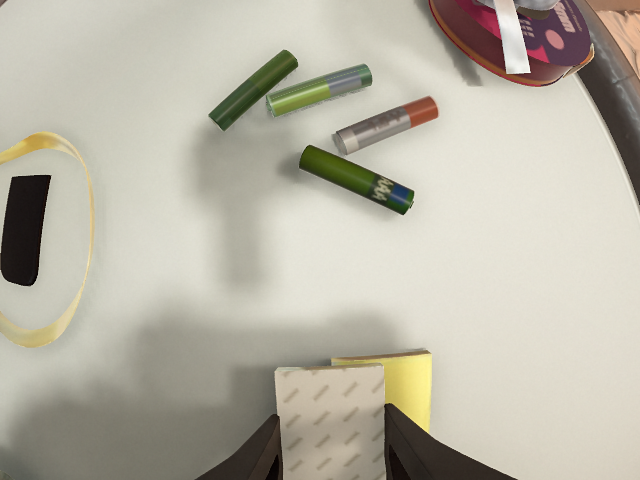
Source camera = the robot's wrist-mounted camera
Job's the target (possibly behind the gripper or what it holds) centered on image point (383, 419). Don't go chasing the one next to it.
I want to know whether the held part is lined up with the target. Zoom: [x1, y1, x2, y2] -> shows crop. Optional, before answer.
[150, 180, 450, 480]
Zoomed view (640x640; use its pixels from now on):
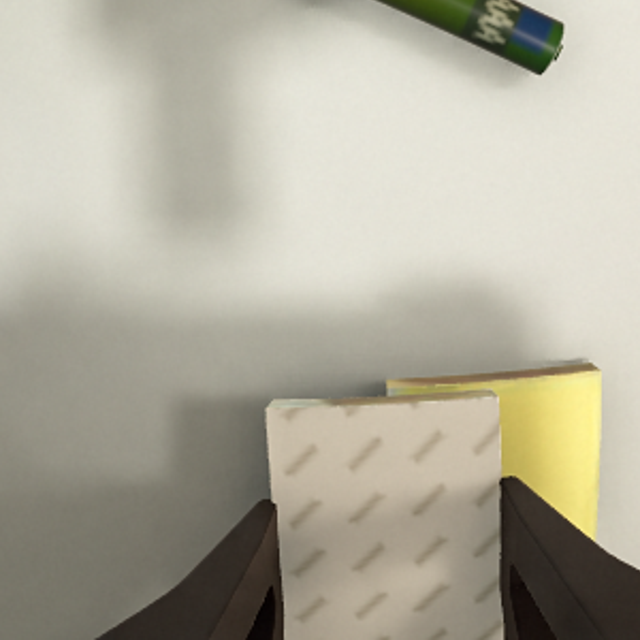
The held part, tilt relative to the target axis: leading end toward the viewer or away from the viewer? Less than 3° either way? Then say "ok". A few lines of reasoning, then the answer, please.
Leading end at [389, 535]
10 mm back along its center line: [390, 557]
If it were straight, that would be at [390, 564]
The difference has a component of 6.1 px toward the viewer
At about 5.27 px/mm, that's 6.1 / 5.27 = 1.2 mm
Its back end leans asin(1.2 / 10) = 7° that way, so its leading end points away from the viewer
So: Away
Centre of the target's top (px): [497, 510]
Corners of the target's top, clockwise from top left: [385, 391], [601, 373], [591, 603], [395, 624]
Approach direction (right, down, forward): [0.02, 0.10, 1.00]
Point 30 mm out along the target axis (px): [530, 597]
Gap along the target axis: 7.7 mm
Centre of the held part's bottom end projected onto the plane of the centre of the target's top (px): [388, 515]
